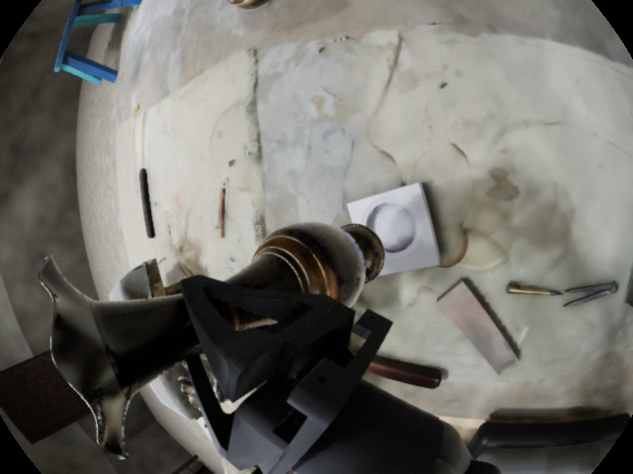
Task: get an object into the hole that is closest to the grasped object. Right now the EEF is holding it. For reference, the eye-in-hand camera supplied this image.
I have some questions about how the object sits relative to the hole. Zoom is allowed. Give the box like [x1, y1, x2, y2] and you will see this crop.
[130, 120, 440, 430]
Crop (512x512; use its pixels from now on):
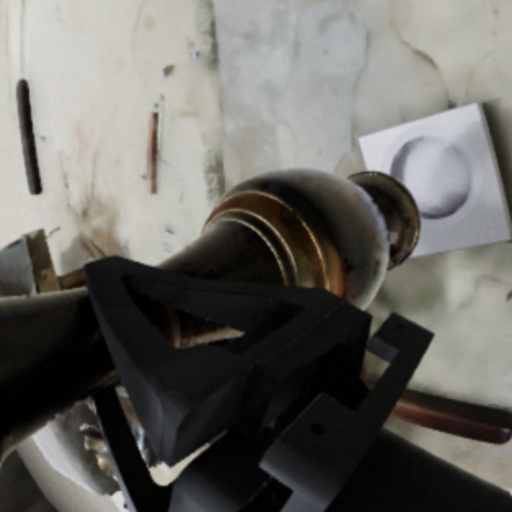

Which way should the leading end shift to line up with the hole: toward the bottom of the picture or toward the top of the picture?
up

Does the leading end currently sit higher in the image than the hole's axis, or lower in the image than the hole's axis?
lower

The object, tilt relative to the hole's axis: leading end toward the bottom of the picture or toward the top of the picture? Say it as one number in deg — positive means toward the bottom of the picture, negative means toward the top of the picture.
5

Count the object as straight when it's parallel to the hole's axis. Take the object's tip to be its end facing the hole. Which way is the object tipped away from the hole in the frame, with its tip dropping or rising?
dropping

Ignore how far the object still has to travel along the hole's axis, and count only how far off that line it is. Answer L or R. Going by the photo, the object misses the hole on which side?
L

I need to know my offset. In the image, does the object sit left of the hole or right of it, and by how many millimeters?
Left of it, 23.1 mm

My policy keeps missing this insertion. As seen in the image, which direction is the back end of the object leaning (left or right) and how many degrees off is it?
Left, 4 degrees

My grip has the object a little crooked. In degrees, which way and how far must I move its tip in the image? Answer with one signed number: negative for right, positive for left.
4°

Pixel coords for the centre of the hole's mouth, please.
(430, 178)

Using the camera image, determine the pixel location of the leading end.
(373, 221)

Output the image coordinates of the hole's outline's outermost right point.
(471, 182)

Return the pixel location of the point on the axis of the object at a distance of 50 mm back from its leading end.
(343, 234)

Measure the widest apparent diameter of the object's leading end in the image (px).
100 px

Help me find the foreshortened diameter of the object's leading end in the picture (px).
89 px

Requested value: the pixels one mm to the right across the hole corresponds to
1.0

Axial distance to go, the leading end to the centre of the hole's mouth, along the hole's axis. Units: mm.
Unclear from this far: roughly 88 to 129 mm. A closer look would help.

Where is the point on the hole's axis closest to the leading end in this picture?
(403, 201)

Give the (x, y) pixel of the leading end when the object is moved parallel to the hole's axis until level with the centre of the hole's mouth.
(406, 194)
